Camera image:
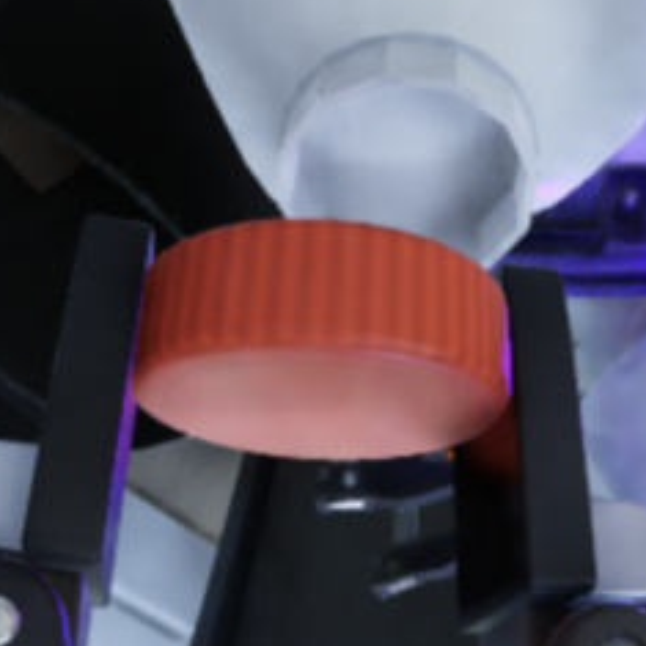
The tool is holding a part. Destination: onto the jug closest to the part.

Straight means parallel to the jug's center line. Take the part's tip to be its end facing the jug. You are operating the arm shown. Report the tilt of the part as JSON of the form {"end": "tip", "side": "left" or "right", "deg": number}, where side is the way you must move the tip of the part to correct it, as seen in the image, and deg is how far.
{"end": "tip", "side": "right", "deg": 5}
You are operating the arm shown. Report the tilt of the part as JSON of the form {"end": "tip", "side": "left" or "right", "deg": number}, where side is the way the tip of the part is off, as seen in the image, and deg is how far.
{"end": "tip", "side": "left", "deg": 5}
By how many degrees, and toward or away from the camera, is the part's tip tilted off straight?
23 degrees, toward the camera.
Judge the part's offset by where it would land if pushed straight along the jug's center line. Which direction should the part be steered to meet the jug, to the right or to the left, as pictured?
It should be steered to the right.
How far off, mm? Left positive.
8.3 mm
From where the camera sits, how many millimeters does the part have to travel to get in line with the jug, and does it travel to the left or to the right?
8.3 mm, to the right
